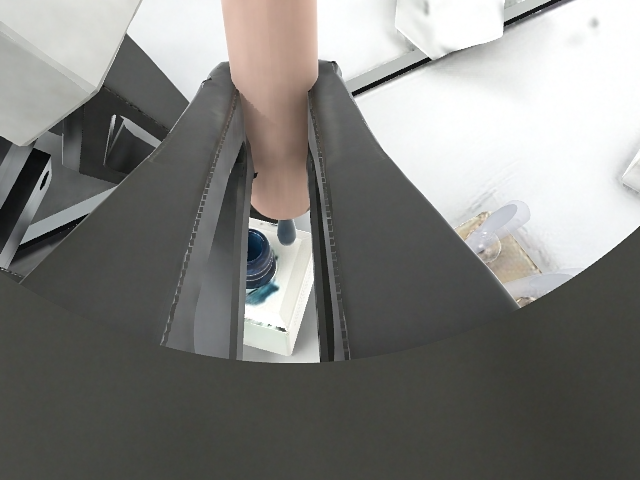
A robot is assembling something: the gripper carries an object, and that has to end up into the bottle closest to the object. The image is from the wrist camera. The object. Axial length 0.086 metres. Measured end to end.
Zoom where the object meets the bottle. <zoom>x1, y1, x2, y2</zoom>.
<zoom>160, 70, 370, 280</zoom>
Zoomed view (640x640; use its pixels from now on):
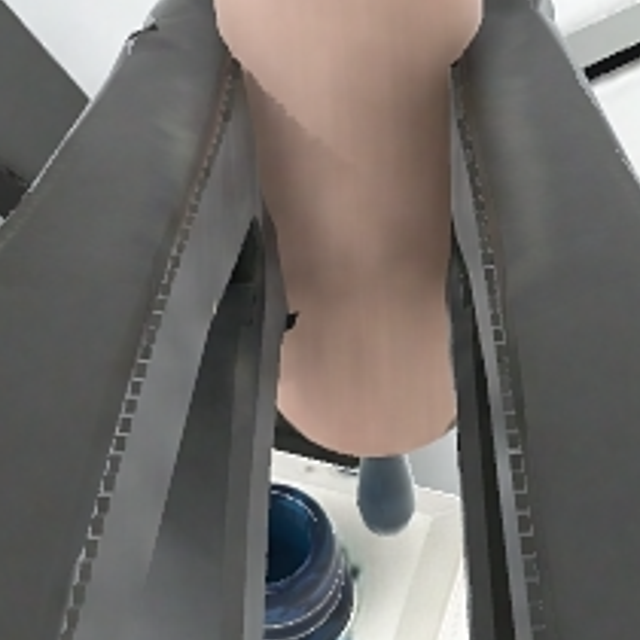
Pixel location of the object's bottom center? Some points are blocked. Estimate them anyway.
(388, 518)
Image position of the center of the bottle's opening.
(265, 539)
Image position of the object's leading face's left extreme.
(361, 522)
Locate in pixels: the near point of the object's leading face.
(392, 542)
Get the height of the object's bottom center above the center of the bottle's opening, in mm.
4.1 mm
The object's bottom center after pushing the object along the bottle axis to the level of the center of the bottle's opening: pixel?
(389, 538)
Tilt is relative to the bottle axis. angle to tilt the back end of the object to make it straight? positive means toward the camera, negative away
+1.6°
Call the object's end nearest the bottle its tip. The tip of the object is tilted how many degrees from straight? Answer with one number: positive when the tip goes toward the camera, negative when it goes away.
+1.6°
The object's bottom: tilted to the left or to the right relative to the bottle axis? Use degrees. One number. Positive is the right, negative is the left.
-0.2
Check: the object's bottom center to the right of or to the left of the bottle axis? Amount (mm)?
right, 10.3 mm
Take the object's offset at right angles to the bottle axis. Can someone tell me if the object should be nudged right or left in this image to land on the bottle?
It should be nudged left.
